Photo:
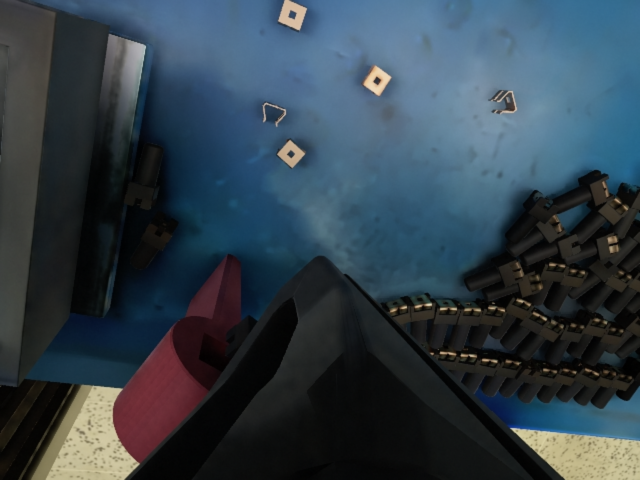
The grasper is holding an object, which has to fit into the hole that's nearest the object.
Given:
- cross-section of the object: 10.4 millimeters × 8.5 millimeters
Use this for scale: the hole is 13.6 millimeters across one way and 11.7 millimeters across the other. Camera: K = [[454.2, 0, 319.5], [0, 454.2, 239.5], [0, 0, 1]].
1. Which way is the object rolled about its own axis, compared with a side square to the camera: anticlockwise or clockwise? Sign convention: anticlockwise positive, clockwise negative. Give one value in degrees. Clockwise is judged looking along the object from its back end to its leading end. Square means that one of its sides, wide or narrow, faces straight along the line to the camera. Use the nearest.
33
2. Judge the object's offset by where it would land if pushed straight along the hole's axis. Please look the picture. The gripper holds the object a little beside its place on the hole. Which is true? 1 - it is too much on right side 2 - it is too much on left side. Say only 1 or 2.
1
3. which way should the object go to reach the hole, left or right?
left
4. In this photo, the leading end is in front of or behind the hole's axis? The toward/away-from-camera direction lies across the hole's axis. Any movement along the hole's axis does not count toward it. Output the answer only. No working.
In front
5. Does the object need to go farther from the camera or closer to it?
Farther from the camera, by 2.9 mm.
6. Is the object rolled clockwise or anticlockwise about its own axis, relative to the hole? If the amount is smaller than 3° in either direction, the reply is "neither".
Anticlockwise
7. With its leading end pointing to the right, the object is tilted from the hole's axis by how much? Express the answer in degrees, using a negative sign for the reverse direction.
-9
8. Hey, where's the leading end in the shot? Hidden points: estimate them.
[241, 355]
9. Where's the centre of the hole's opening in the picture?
[224, 357]
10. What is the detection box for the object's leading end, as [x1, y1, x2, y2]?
[224, 332, 257, 378]
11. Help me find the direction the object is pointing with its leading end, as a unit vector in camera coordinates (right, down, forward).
[-0.74, 0.64, 0.22]
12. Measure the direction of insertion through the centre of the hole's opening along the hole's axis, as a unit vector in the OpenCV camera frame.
[-0.63, 0.75, 0.20]
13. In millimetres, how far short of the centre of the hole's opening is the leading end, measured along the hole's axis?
5.2 mm
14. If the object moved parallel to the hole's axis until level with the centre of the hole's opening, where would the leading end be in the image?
[228, 370]
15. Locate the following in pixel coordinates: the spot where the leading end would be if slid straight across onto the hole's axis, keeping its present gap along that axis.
[236, 343]
